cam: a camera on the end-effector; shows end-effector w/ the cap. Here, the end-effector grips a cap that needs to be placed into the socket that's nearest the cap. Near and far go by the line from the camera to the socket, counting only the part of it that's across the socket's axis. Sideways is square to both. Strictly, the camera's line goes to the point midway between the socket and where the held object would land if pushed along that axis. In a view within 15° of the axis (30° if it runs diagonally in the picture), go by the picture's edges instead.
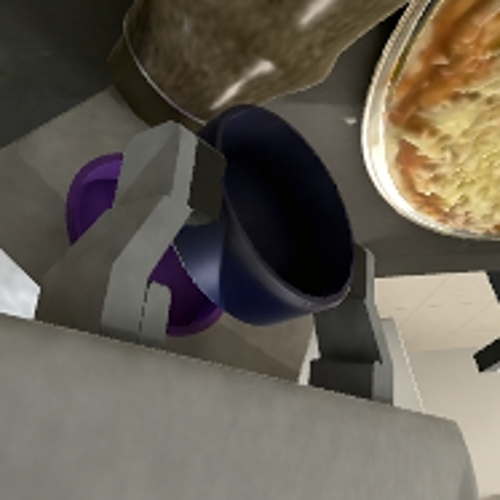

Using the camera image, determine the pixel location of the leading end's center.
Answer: [237, 229]

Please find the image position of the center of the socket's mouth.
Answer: [158, 238]

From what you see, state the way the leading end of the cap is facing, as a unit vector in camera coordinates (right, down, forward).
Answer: [-0.69, 0.38, 0.61]

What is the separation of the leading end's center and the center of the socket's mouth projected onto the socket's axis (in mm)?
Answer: 33 mm

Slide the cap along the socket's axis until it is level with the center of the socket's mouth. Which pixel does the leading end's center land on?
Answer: [166, 277]

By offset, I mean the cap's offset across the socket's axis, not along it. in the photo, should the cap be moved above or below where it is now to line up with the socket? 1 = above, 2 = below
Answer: 1

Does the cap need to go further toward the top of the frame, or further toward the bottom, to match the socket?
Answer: Further toward the top

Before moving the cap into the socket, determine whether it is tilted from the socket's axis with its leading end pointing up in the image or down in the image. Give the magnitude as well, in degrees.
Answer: Up, 5 degrees

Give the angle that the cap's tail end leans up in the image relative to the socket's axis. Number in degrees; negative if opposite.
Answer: -5

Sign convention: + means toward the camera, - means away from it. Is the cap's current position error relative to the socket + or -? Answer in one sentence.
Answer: The error is +.

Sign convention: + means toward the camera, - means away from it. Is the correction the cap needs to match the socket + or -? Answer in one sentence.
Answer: The correction is -.

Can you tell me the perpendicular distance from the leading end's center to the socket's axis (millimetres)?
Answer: 14 mm
